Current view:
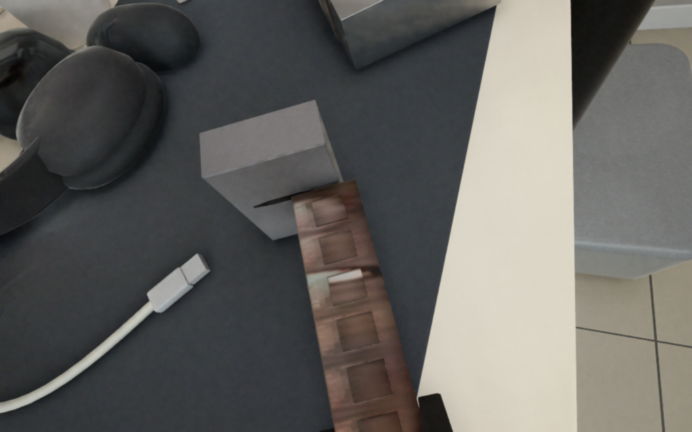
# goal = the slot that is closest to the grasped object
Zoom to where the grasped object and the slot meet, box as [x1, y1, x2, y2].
[160, 82, 510, 432]
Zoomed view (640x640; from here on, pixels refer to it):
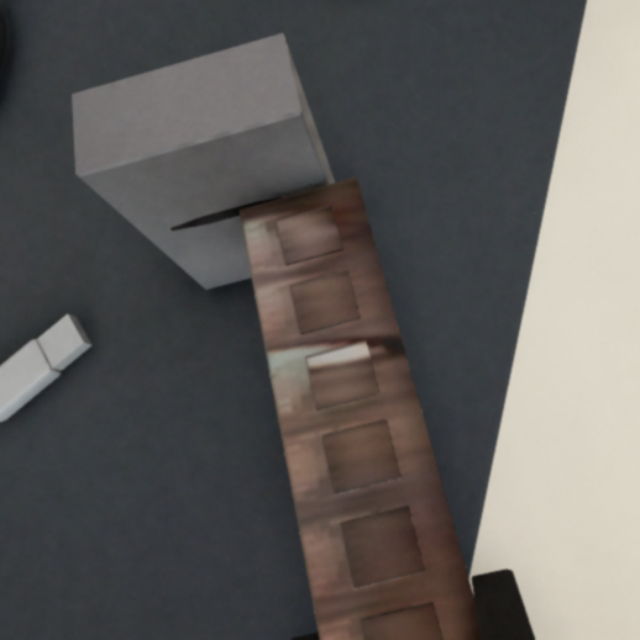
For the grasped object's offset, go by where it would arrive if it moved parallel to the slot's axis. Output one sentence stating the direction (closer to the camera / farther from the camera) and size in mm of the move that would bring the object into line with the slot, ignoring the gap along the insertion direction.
Move it 6 mm farther from the camera.
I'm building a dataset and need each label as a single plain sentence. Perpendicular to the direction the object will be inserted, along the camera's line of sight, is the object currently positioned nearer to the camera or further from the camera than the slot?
It is positioned nearer to the camera.
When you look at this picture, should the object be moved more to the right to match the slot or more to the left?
left
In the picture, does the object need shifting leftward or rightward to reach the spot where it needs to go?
It needs shifting leftward.
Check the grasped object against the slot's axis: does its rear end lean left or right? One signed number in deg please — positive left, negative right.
-0.8
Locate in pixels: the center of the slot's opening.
[228, 213]
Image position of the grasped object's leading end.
[297, 194]
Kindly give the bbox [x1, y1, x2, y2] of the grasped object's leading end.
[238, 176, 357, 212]
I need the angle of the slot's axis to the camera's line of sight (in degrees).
61.2°
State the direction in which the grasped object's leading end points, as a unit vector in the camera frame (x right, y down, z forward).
[-0.23, -0.89, 0.39]
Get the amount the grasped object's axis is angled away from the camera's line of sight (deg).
61.6°
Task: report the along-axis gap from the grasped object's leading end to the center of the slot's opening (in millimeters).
2 mm
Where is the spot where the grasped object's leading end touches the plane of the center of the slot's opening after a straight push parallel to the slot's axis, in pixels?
[296, 188]
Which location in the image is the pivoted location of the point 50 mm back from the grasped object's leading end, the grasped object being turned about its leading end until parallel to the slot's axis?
[345, 412]
